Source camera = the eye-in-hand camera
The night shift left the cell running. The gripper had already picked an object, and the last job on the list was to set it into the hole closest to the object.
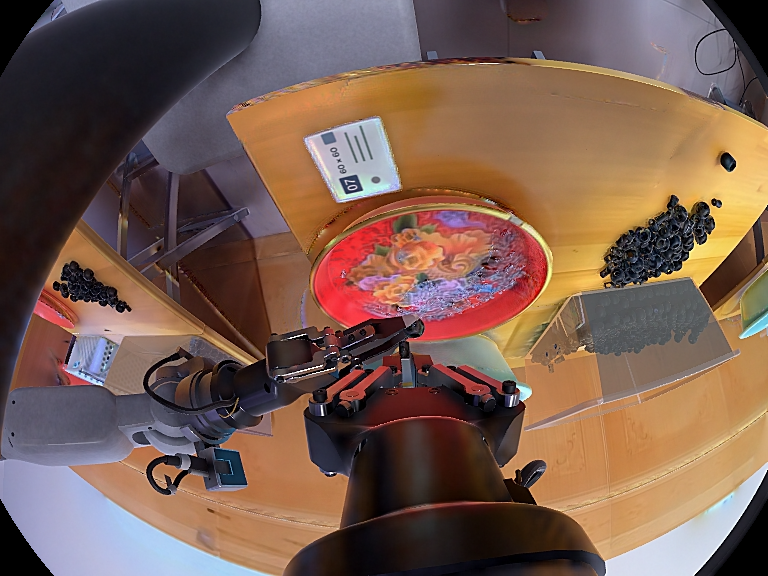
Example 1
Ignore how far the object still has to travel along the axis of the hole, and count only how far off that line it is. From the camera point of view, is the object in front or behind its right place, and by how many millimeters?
In front, 10 mm
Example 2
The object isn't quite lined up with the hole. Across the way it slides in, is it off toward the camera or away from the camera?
toward
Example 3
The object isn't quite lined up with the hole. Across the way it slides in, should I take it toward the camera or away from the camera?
away
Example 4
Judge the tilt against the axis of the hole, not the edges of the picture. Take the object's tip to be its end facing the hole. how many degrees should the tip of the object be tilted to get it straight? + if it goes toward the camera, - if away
-13°
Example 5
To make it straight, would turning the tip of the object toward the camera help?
No
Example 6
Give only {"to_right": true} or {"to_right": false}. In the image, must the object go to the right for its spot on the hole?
{"to_right": true}
